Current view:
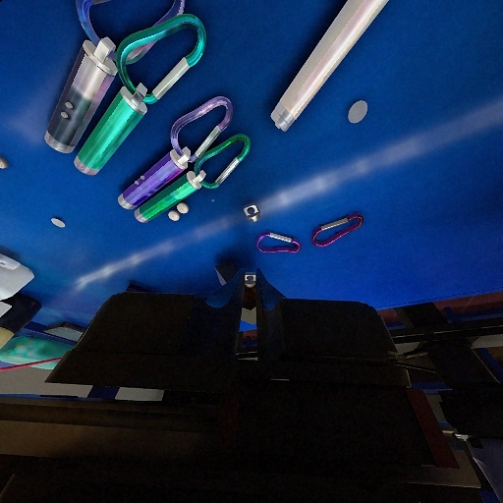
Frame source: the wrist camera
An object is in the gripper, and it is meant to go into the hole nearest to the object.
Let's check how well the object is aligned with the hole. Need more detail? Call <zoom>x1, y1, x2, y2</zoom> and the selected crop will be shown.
<zoom>190, 230, 290, 330</zoom>
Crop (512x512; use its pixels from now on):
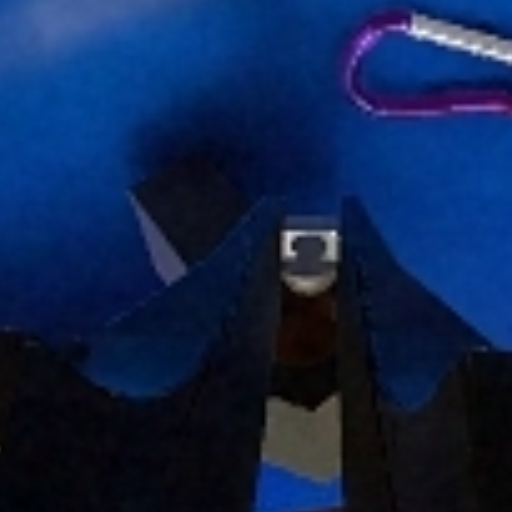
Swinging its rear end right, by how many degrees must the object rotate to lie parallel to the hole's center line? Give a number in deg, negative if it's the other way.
-5.8
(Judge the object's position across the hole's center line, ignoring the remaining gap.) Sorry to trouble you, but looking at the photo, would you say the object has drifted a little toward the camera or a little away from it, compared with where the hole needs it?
away
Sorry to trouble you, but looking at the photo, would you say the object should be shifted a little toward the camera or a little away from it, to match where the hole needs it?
toward
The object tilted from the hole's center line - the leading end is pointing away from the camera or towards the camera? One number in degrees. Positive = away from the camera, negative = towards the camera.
-4.8
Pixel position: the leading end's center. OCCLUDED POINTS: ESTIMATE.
(309, 273)
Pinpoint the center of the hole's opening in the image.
(301, 323)
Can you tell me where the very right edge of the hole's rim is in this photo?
(342, 316)
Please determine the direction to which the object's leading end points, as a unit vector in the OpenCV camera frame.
[-0.01, 0.78, 0.63]
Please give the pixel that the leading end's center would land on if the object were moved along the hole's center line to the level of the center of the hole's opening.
(311, 289)
